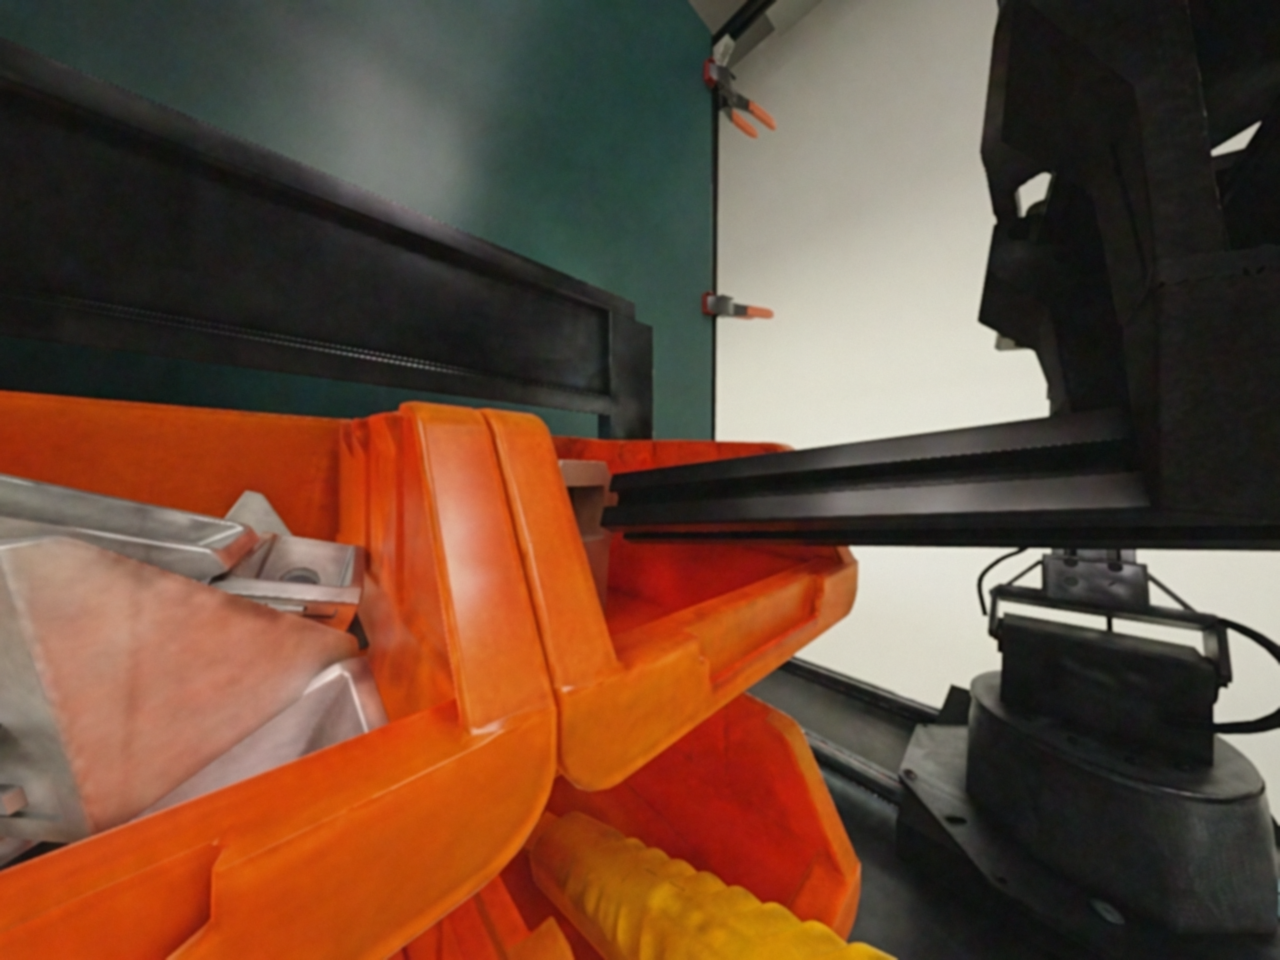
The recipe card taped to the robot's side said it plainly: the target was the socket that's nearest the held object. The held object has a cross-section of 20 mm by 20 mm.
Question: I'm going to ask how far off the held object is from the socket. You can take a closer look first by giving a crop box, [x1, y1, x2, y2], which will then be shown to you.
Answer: [450, 340, 850, 740]
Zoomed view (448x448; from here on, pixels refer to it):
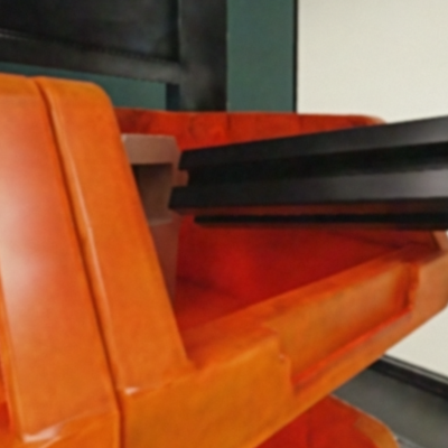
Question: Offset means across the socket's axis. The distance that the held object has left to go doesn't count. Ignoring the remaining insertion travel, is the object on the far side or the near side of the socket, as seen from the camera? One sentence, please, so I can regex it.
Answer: It is on the far side.
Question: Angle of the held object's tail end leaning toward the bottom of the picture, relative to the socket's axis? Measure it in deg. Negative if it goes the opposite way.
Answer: -6
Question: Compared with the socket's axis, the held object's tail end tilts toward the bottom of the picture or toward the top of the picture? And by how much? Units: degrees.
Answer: Up, 6°
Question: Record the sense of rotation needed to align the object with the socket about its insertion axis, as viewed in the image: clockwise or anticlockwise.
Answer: anticlockwise
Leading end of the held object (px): [194, 189]
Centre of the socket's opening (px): [151, 194]
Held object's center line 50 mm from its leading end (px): [346, 181]
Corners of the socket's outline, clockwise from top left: [127, 163], [173, 162], [172, 221], [127, 230]
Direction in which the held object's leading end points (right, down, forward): [-0.80, 0.09, 0.59]
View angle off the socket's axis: 45°
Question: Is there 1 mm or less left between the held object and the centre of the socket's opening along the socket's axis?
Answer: No
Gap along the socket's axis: 14.8 mm
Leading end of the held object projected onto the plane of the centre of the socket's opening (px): [160, 187]
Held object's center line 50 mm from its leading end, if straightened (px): [346, 202]
